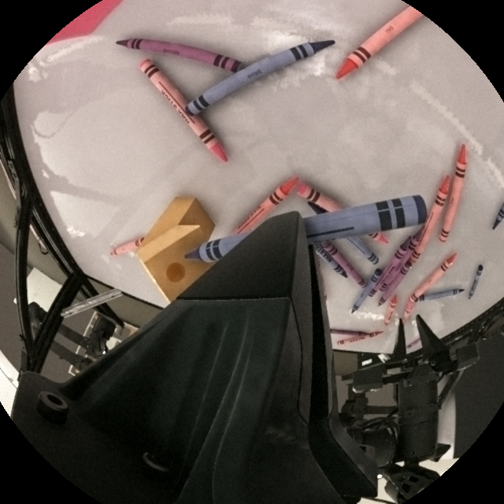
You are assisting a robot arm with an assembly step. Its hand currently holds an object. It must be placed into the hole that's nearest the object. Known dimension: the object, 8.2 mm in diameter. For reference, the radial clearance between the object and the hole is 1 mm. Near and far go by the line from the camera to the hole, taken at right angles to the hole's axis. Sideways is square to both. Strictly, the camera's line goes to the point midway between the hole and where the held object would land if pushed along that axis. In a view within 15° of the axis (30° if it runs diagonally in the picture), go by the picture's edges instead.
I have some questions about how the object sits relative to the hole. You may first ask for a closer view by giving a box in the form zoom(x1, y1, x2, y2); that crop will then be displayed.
zoom(130, 200, 230, 300)
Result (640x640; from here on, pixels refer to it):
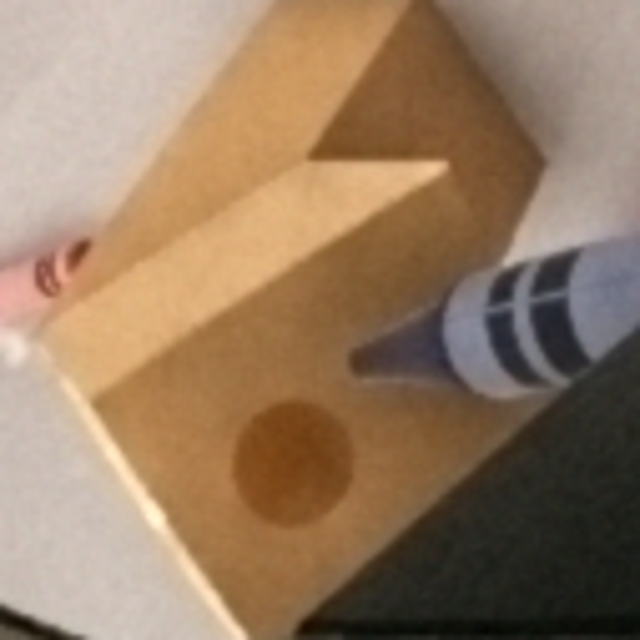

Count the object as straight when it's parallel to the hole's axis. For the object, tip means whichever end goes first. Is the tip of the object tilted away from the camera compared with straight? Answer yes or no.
no

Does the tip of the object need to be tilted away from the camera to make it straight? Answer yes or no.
yes

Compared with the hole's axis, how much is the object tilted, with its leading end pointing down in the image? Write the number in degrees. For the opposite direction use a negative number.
21.9

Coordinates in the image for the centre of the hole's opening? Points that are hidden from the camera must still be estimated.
[294, 464]

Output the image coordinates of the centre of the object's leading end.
[358, 363]

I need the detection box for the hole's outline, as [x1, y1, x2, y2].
[233, 400, 354, 527]

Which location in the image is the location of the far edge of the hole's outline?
[347, 492]

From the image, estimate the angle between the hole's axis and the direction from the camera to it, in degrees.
21.2 degrees

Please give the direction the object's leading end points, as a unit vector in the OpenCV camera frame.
[-0.82, 0.15, 0.55]

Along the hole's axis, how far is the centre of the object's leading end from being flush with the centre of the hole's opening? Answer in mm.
7.2 mm

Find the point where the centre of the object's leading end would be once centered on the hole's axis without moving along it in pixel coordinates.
[323, 485]

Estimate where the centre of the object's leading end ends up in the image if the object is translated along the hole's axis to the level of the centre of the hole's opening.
[327, 350]
